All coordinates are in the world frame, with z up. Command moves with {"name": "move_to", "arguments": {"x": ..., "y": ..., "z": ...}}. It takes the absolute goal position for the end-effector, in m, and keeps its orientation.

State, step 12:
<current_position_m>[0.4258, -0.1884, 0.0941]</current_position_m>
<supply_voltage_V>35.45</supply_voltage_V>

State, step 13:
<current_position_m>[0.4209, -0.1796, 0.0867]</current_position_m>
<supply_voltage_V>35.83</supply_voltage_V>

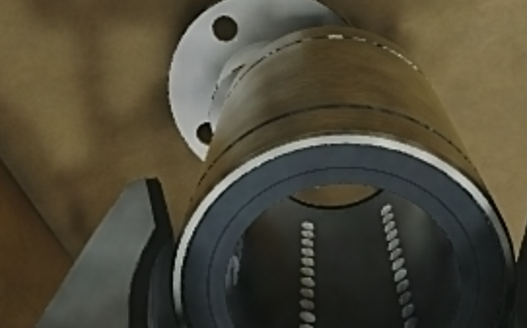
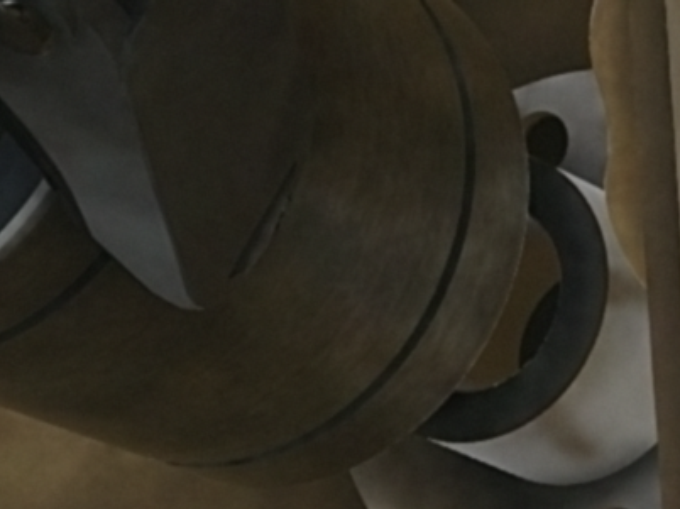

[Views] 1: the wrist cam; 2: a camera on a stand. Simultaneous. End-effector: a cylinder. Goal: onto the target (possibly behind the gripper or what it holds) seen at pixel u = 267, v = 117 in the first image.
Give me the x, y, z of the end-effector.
[0.4209, -0.1796, 0.0867]
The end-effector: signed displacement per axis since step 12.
[-0.0049, 0.0088, -0.0074]
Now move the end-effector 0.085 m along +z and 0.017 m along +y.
{"name": "move_to", "arguments": {"x": 0.4209, "y": -0.1626, "z": 0.1717}}
